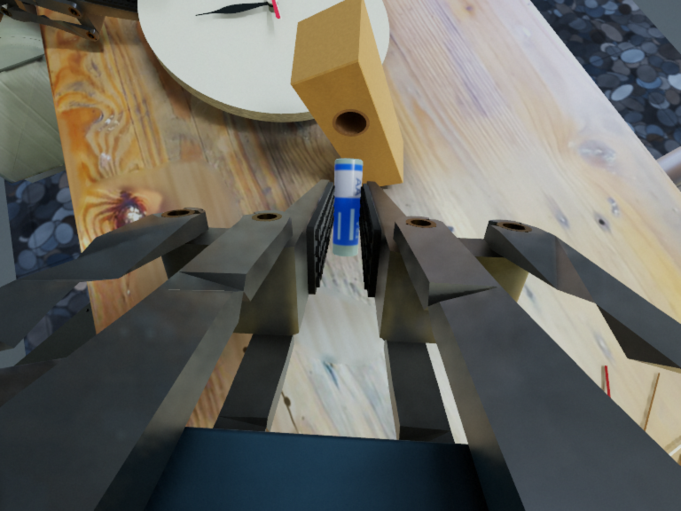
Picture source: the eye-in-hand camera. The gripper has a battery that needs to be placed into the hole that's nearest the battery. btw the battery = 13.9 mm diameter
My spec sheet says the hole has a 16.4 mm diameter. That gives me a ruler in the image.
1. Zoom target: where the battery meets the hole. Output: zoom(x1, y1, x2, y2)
zoom(240, 50, 440, 250)
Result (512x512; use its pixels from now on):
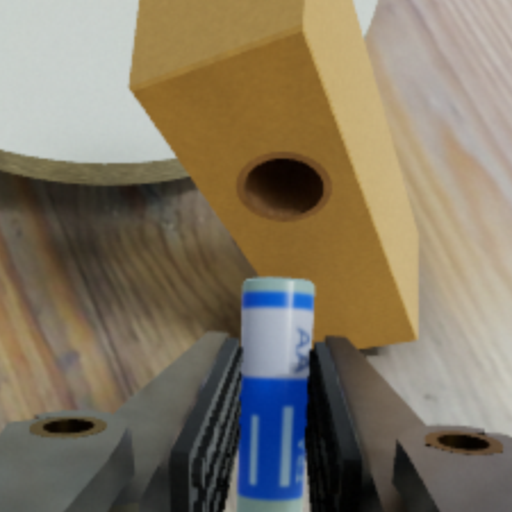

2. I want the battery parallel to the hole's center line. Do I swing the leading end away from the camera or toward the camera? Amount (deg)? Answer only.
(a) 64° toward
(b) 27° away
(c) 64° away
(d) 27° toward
b

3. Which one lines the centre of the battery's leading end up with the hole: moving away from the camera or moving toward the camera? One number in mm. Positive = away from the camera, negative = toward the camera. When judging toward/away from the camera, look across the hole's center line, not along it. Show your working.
Leading end at [278, 281], hole at [283, 189]
Gap along the axis ≈ 23.9 mm
Pushed straight in, it lands at [284, 176]
Its miss has a component of 12.8 px toward the camera
Scale that way ≈ 3.6 px/mm
Offset = 12.8 / 3.6 = 3.6 mm
Answer: 3.6

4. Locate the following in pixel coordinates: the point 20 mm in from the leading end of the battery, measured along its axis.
[274, 386]

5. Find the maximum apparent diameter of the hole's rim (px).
80

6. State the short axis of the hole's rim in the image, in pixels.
58

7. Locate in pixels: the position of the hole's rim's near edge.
[285, 158]

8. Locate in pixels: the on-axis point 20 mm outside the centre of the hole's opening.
[278, 274]

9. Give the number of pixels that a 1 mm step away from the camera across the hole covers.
3.5

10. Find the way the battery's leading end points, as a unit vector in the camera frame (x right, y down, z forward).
[0.03, -0.97, -0.25]

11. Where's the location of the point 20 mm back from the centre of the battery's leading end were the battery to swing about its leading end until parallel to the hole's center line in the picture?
[273, 376]
